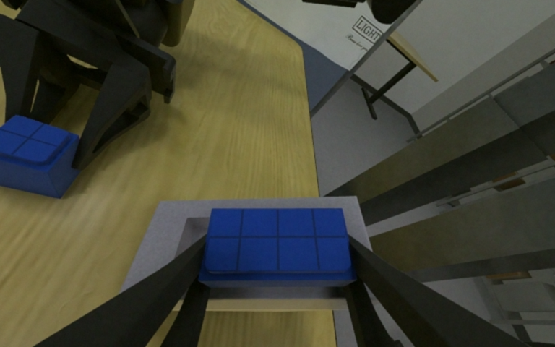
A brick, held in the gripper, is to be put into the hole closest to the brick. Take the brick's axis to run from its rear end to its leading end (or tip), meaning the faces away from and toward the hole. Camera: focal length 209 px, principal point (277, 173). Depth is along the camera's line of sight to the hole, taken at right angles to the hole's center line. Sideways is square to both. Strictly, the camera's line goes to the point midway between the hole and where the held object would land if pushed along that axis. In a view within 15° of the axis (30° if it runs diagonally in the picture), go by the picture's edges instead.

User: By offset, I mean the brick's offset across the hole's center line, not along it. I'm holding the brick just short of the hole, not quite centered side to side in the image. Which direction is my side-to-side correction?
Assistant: Leftward.
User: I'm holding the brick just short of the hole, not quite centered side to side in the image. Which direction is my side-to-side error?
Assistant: Rightward.
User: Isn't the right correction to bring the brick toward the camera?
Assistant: No
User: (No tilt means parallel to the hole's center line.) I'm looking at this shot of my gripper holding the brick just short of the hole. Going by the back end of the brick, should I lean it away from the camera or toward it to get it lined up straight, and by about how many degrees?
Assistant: Away from the camera, 6.1°
